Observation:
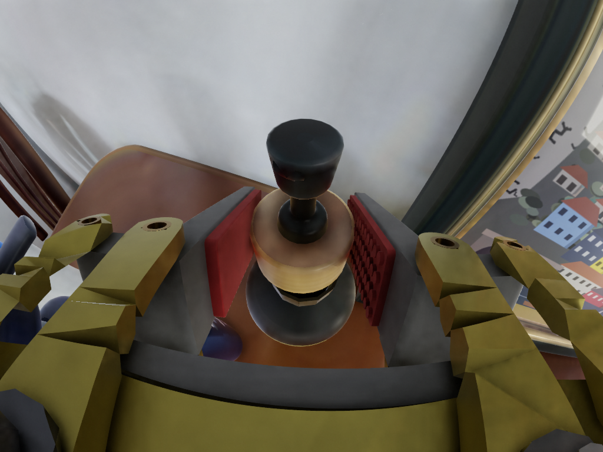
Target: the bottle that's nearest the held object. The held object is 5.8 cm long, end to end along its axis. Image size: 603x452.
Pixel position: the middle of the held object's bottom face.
(301,252)

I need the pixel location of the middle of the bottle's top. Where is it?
(304,265)

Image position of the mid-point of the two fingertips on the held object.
(303,217)

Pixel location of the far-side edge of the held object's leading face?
(306,215)

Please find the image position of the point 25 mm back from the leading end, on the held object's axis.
(302,217)

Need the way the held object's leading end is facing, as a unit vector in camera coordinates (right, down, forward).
[-0.02, 0.55, 0.83]

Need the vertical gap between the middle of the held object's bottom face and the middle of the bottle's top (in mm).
6 mm

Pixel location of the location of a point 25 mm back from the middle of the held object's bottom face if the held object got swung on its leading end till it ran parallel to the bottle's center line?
(303,228)

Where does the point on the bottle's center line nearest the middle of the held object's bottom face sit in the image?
(305,261)

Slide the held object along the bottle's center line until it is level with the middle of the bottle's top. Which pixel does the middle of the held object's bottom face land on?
(301,256)

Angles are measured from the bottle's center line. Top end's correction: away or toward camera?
toward

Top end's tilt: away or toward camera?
away

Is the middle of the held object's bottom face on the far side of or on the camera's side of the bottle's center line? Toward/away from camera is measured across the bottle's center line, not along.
far side

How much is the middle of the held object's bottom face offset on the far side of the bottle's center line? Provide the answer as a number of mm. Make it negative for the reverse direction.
4

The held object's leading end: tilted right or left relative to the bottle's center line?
right

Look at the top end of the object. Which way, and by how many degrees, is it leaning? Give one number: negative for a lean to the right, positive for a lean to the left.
+2°

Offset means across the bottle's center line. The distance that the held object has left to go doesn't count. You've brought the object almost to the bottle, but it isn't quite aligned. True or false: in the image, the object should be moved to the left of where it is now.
False

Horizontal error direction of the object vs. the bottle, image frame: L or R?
L
